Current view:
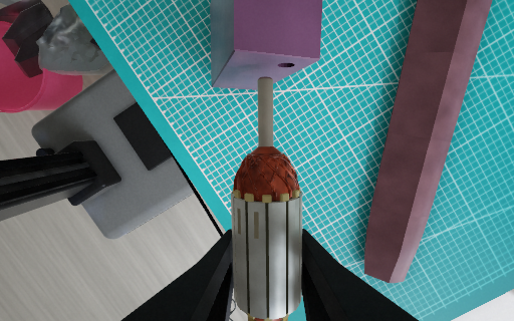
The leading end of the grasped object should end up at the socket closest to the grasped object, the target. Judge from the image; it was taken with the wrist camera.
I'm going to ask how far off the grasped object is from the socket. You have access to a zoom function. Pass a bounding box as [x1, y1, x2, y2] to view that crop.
[210, 20, 340, 150]
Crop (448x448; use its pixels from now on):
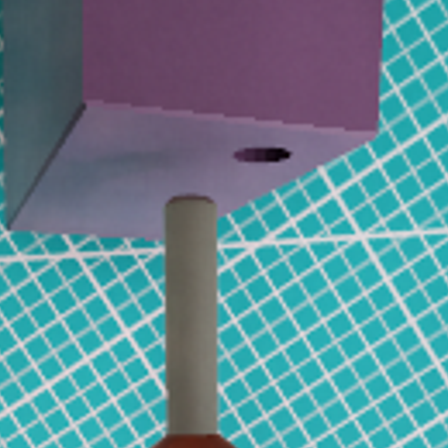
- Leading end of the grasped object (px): (190, 199)
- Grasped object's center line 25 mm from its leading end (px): (192, 405)
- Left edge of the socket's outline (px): (232, 155)
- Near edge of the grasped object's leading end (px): (189, 192)
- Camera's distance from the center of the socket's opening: 10.6 cm
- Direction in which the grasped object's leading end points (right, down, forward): [-0.02, -0.99, -0.12]
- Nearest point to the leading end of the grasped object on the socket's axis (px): (260, 203)
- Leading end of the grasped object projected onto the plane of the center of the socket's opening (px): (190, 149)
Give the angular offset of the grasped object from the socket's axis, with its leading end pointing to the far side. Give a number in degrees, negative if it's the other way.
1
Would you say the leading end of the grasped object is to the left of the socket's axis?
Yes
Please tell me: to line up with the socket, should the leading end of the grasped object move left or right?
Right
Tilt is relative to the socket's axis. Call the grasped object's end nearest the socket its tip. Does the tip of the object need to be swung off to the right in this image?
Yes.
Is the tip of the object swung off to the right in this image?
No.
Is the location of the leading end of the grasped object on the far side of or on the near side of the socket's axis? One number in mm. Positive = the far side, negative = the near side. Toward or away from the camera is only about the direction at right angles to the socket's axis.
-2.7
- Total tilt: 2 degrees
